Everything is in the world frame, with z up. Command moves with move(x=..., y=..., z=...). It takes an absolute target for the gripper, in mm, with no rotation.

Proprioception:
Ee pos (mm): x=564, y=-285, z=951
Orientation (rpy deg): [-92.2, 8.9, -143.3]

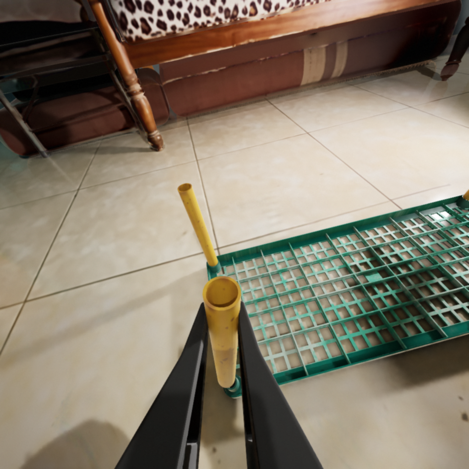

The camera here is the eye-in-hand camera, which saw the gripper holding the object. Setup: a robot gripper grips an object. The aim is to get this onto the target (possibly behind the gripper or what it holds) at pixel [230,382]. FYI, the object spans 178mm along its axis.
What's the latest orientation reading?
[-92.2, 8.9, -143.3]
